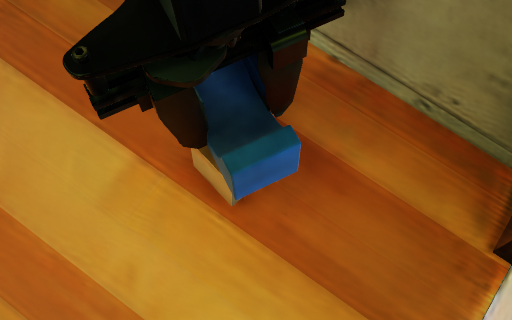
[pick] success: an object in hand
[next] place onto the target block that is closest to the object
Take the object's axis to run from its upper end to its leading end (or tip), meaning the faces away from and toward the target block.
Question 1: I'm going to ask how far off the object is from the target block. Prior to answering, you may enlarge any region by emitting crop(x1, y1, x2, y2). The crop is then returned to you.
crop(140, 50, 340, 250)
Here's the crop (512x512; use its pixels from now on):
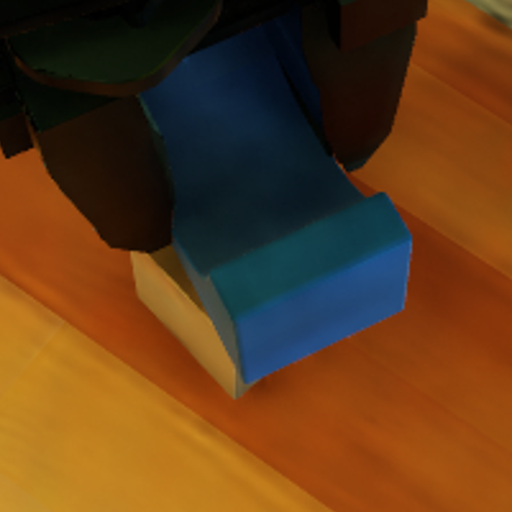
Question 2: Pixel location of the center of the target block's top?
(241, 239)
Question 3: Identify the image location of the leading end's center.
(247, 203)
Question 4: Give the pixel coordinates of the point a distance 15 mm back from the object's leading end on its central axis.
(242, 162)
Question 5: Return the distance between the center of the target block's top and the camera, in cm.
25.0 cm
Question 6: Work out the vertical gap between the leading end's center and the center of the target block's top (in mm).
9.2
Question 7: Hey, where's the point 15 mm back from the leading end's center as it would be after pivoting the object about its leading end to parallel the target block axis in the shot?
(248, 163)
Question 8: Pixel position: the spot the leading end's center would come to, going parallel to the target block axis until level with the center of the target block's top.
(246, 225)
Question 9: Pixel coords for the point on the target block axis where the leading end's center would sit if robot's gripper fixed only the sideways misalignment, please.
(241, 217)
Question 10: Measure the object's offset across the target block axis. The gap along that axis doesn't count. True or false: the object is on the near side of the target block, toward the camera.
False
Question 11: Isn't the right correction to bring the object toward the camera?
Yes
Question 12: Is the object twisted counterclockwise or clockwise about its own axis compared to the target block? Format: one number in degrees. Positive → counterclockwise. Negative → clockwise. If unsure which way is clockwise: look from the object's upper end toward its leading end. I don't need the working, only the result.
-16
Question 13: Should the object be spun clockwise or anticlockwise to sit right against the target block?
anticlockwise
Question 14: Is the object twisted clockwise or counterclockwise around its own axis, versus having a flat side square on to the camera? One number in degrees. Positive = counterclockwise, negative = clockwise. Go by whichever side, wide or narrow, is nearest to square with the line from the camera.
20
